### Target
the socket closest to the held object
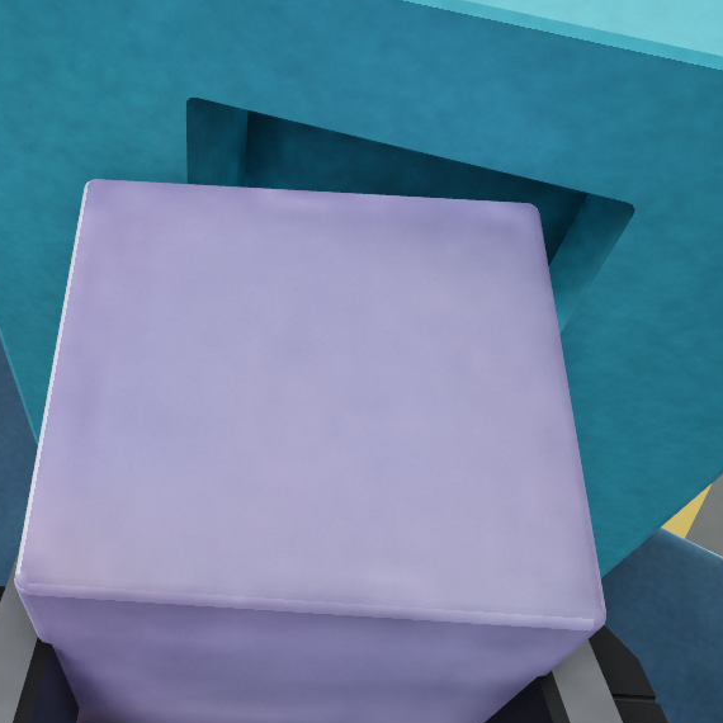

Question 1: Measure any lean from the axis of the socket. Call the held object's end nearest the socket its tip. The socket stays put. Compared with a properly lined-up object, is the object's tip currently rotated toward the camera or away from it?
The tip is rotated 4.3° away from the camera.
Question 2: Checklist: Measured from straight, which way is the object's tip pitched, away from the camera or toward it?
The tip is pitched 4.3° away from the camera.
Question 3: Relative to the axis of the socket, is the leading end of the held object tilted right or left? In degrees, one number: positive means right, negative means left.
-15.1
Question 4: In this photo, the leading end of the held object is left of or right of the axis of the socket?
left
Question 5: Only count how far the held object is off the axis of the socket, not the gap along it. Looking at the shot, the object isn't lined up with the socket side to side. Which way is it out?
Left
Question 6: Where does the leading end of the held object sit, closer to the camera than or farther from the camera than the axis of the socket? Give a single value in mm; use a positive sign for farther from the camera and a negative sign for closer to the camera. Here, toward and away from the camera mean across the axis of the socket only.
1.1
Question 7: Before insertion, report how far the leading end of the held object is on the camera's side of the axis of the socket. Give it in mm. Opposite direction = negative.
-1.1
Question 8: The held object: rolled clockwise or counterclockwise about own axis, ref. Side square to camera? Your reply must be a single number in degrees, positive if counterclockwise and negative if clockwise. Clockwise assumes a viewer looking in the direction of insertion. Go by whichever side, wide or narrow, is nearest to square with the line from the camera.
-4.4
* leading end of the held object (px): (288, 328)
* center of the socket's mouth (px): (365, 293)
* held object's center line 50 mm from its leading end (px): (279, 687)
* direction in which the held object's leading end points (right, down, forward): [0.07, -0.89, 0.45]
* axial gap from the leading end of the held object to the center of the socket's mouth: 8.8 mm
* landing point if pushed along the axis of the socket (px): (306, 279)
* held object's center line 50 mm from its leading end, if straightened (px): (161, 669)
